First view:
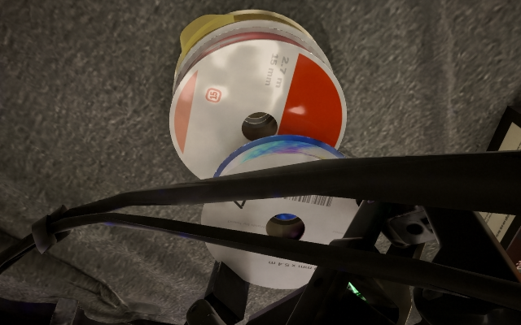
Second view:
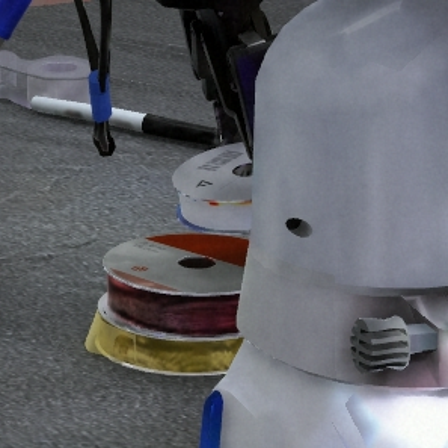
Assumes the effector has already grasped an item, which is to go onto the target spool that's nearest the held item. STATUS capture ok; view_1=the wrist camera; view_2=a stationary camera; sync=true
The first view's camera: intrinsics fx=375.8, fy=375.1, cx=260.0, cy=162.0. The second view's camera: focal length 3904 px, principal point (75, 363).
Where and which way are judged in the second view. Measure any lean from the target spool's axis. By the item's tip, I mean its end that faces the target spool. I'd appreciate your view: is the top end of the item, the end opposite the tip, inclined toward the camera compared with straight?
Yes

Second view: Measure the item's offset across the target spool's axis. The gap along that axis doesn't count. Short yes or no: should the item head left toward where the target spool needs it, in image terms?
Yes

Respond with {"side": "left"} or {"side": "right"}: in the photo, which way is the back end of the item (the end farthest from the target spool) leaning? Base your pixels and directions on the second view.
{"side": "left"}

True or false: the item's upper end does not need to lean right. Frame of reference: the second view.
false

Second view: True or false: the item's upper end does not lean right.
true

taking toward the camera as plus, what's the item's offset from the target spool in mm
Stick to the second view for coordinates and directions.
+3 mm

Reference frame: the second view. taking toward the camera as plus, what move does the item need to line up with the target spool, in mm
-3 mm
